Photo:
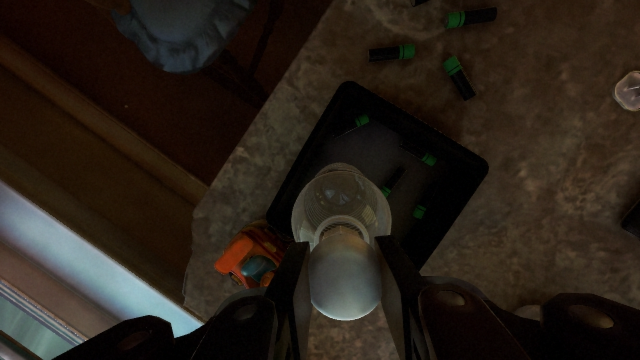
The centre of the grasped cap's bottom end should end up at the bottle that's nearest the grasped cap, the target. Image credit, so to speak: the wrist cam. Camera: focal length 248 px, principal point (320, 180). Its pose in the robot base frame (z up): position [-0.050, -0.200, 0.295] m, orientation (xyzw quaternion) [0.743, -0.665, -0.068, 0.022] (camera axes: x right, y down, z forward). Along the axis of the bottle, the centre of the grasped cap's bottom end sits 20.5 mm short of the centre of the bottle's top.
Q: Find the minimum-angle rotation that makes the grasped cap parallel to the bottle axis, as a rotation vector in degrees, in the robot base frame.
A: [-1, -1, 0]

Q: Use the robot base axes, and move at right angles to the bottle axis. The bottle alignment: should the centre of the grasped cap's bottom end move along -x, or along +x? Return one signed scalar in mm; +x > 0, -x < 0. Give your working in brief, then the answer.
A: Move right ≈ -0.3 mm, along [0.16, -0.99, 0.00]
Move to the far side ≈ 3.0 mm, along [-0.99, -0.16, 0.00]
x: -0.3 × 0.16 + 3.0 × -0.99 = -3.0 mm
Final answer: -3.0

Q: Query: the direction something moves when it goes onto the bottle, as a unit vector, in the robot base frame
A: [0.00, 0.00, -1.00]

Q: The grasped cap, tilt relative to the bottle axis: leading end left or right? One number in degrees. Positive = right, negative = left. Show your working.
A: Leading end at (343, 269)
10 mm back along its center line: (344, 283)
If it were straight, that would be at (343, 284)
The difference has a component of 0.5 px right
At about 3.08 px/mm, that's 0.5 / 3.08 = 0.2 mm
Its tail end leans asin(0.2 / 10) = 1° that way, so its leading end points left
Final answer: -1

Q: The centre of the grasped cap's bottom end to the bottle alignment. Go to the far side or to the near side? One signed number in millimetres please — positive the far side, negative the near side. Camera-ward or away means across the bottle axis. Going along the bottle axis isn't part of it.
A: 3.0

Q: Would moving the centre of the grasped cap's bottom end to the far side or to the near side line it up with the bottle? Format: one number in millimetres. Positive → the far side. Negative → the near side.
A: 3.0
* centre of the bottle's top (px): (341, 253)
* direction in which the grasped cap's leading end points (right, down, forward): [0.05, -0.11, 0.99]
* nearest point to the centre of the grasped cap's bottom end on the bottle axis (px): (342, 277)
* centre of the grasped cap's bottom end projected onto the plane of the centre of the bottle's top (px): (342, 247)
